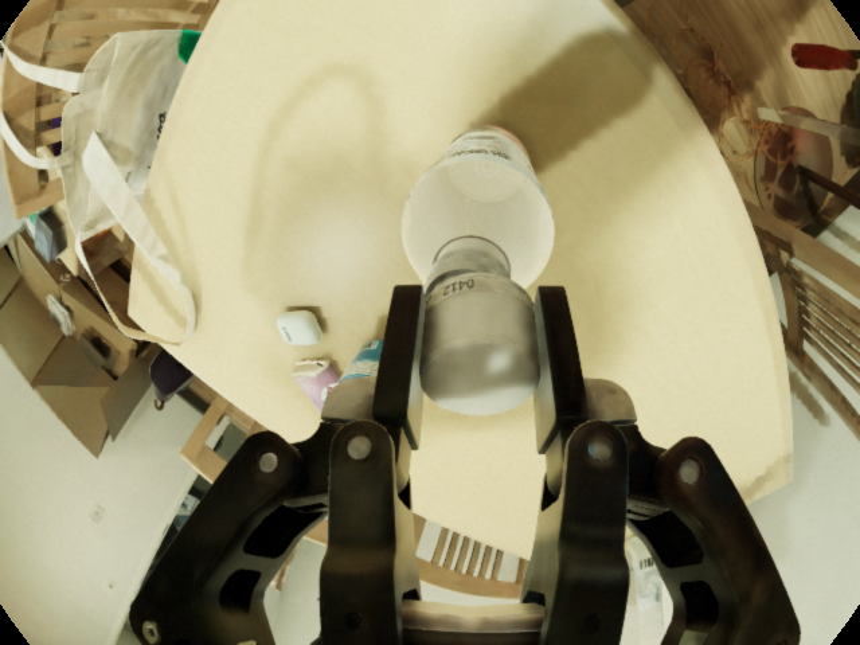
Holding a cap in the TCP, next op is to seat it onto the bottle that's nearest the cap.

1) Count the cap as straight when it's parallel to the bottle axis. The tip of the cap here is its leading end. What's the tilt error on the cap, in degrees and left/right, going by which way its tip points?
5.0° left

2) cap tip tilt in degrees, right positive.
-5.0

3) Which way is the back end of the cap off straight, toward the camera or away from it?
Away from the camera, by 5.2°.

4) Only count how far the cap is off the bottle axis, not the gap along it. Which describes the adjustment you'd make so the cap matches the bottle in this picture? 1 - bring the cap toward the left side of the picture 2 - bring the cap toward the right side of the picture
1

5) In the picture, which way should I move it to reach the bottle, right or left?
left

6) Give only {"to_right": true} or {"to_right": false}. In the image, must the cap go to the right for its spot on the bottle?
{"to_right": false}

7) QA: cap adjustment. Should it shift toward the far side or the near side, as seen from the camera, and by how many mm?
Near side, 1.1 mm

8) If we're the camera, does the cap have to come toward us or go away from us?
toward us

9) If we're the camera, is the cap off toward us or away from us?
away from us
